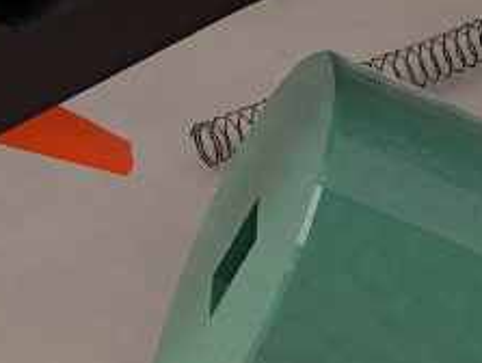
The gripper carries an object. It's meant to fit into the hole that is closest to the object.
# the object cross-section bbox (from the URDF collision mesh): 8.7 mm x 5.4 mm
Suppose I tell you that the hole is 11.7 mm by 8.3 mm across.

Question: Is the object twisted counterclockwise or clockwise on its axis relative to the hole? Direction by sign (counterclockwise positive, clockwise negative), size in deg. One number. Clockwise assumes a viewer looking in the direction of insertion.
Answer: 8

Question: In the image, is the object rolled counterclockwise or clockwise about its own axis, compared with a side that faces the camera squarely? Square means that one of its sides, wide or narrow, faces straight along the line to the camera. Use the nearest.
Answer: clockwise

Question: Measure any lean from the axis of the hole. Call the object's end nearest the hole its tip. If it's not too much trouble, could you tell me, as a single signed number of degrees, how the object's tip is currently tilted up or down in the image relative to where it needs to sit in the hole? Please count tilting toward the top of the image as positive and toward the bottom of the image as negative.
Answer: -4°

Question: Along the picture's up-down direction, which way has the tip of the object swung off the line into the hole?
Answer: Downward

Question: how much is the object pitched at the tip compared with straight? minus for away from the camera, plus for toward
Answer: -8°

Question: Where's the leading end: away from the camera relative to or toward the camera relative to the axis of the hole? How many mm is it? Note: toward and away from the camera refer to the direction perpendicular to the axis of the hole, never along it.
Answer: away, 1 mm

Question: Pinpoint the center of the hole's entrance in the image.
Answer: (234, 258)

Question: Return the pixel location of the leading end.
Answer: (128, 160)

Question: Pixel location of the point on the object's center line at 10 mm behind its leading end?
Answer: (46, 119)

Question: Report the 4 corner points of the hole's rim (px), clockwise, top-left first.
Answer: (259, 195), (256, 239), (208, 321), (212, 275)

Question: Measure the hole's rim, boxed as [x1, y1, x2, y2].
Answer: [208, 195, 259, 321]

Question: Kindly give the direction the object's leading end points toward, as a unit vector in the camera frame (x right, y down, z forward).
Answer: [0.87, 0.45, 0.22]

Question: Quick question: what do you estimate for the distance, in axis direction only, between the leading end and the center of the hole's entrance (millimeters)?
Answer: 14 mm

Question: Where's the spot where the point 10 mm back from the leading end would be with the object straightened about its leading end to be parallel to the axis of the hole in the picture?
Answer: (42, 124)

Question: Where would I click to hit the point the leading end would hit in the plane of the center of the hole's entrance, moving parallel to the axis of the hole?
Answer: (249, 212)
